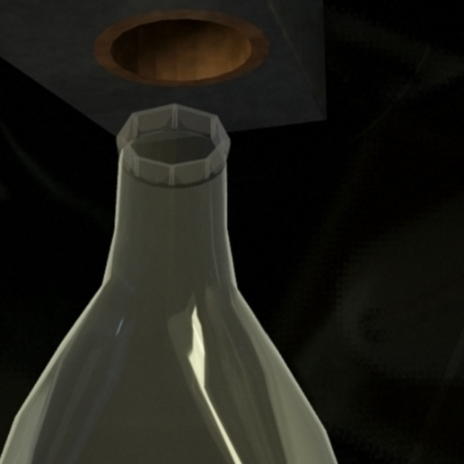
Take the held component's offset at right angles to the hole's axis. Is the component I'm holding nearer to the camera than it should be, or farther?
It's farther than it should be.

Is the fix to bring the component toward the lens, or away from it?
Toward the lens, 9.7 mm.

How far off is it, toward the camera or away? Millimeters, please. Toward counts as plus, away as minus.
-9.7 mm

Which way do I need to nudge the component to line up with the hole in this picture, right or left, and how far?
Right, 1.6 mm

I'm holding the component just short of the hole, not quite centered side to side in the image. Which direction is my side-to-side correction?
Rightward.

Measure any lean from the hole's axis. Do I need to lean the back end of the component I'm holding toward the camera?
No.

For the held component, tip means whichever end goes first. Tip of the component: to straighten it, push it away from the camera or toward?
Toward

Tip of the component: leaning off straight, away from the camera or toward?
Away
